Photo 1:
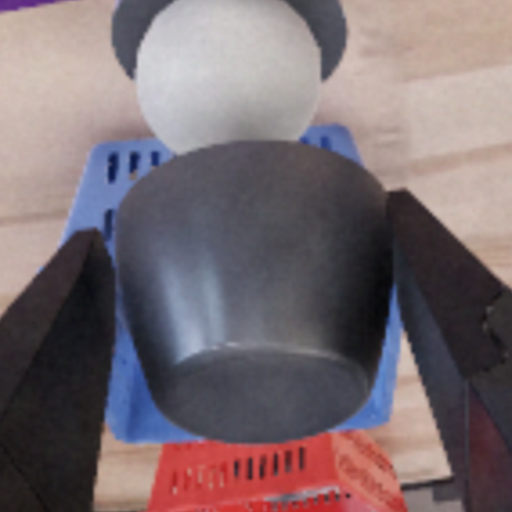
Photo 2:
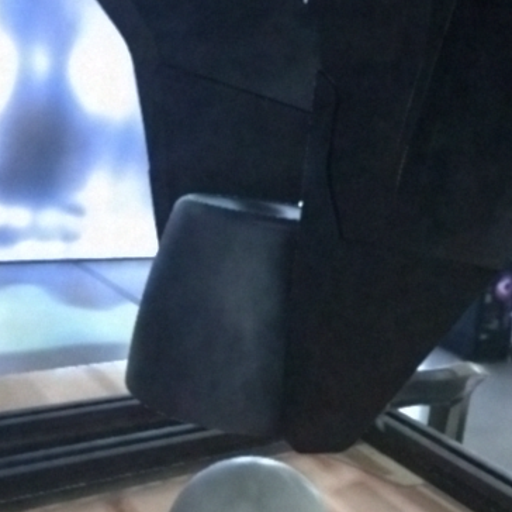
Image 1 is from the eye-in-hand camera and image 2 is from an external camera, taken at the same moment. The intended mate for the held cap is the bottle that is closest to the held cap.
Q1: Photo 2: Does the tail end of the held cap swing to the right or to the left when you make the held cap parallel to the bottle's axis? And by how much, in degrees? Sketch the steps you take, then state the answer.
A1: Leading end at (257, 389)
30 mm back along its center line: (276, 216)
If it were straight, that would be at (260, 215)
The difference has a component of 16.3 px to the right
At about 6.19 px/mm, that's 16.3 / 6.19 = 2.6 mm
Its tail end leans asin(2.6 / 30) = 5° that way, so its leading end points to the left
Answer: 5° left
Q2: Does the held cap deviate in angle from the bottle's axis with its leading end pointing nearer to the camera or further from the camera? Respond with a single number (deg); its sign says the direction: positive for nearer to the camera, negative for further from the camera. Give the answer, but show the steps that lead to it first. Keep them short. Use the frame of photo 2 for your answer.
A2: If it were straight, the held cap would be seen about 70° from end-on
It's seen about 71° from end-on
Its tail end leans 71 - 70 = 1° further from the camera, so its leading end points nearer to the camera
Answer: 1
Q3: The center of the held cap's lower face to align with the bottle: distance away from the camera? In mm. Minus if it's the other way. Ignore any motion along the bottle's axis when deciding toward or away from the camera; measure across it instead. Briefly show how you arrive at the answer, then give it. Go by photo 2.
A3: Photo 2: leading end at (257, 389), bottle at (250, 465)
Photo 1: leading end at (254, 232), bottle at (231, 150)
Let g be the gap along the axis, d the offset away from photo 2's camera, and s the offset to the right in photo 2
s ≈ 1.0 mm
In photo 2 it looks 13.7 mm out along the axis: 0.9 g + 0.45 d = 13.7
In photo 1 it looks 3.0 mm across the axis (right is positive): -0.95 d + 0.32 s = 3.0
Solving: g = 16.6 mm, d = -2.8 mm
Answer: 2.8
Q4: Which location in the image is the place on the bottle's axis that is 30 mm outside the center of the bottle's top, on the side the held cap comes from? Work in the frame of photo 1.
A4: (238, 305)
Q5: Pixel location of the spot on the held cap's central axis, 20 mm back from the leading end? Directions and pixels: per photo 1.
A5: (260, 337)
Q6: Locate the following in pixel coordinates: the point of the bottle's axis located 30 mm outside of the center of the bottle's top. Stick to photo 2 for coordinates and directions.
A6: (252, 312)
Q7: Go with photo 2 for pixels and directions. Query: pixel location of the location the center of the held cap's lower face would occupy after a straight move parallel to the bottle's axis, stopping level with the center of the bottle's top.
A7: (256, 472)
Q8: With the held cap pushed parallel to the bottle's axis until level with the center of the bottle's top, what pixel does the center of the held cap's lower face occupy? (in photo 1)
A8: (249, 149)
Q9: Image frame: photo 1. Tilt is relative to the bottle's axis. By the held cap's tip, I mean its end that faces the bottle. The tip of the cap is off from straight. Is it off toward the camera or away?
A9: away
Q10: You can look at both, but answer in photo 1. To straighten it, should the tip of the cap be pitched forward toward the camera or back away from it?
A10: The tip should be pitched forward toward the camera.
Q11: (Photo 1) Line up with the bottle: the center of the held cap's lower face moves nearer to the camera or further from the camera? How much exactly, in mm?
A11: 0.0 mm
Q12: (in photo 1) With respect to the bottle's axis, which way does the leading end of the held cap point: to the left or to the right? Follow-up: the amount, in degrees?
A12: 0°
